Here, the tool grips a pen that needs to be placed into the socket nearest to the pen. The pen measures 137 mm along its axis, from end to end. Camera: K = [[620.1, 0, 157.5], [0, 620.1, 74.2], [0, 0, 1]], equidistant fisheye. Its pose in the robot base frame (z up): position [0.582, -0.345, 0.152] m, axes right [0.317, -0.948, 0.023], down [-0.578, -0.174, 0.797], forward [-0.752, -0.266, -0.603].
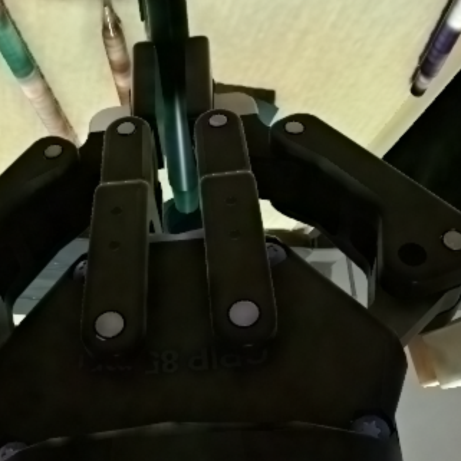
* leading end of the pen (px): [187, 204]
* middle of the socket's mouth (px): [188, 222]
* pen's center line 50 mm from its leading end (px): [176, 103]
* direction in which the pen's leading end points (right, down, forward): [0.10, 0.81, 0.58]
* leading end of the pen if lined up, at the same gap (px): [188, 219]
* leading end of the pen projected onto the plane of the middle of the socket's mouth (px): [187, 207]

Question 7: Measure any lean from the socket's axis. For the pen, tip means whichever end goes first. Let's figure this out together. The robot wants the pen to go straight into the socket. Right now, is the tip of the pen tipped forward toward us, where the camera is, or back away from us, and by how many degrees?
Forward toward us, 17 degrees.

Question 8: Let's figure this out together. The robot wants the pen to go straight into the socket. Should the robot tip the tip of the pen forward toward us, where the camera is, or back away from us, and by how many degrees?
Back away from us, 17 degrees.

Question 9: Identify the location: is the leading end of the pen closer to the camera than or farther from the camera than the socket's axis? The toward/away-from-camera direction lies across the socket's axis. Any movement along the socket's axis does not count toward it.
farther

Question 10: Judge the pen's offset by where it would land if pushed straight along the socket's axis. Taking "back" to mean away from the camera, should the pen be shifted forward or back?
forward

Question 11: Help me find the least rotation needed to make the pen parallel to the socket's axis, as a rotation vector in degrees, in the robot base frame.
[7, -16, -1]

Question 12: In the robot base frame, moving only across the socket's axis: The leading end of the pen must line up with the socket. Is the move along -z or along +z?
+z

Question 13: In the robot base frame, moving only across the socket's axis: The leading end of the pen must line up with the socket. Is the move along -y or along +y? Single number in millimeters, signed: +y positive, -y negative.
0

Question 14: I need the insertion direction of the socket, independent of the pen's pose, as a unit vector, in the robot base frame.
[-0.92, -0.40, 0.00]

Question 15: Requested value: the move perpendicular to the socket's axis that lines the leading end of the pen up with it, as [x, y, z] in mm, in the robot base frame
[0.1, -0.2, 6.1]
